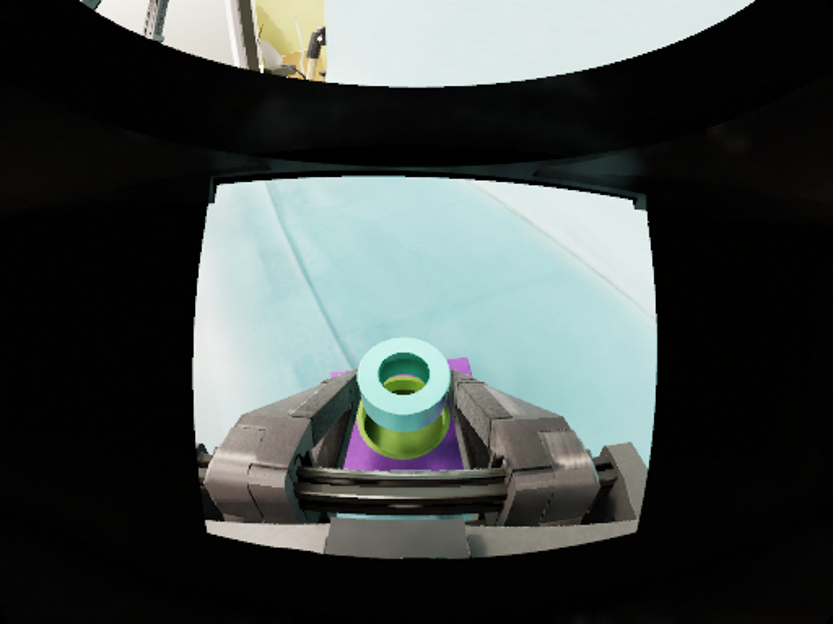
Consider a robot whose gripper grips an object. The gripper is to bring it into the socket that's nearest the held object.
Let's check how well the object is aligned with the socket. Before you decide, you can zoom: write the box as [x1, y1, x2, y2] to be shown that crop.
[330, 310, 500, 480]
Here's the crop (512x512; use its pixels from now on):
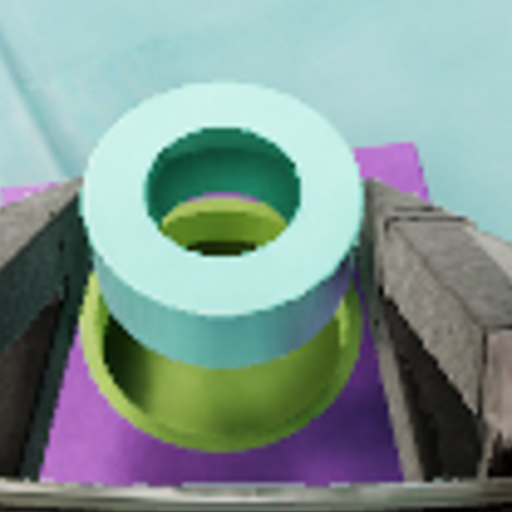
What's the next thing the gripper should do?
Swing the object's rear end 2° to the near side, pivoting on its leading end. Shift the object 1.0 mm left and 5.1 mm to the near side. Then push it straight in.
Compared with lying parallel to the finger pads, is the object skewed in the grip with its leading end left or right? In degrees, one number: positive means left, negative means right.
0
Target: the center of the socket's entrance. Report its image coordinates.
(220, 318)
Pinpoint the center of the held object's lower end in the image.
(223, 252)
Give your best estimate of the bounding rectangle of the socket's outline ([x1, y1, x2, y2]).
[96, 210, 347, 436]
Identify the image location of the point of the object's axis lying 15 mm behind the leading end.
(222, 203)
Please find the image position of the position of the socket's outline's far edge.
(215, 210)
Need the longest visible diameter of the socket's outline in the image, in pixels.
252 px
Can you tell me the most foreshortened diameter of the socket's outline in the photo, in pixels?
225 px
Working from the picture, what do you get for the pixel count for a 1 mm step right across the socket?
5.7
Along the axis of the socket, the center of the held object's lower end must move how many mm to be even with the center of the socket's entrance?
15.3 mm
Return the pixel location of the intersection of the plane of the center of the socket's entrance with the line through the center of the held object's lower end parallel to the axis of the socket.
(225, 292)
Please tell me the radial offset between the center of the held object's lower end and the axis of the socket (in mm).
5.2 mm
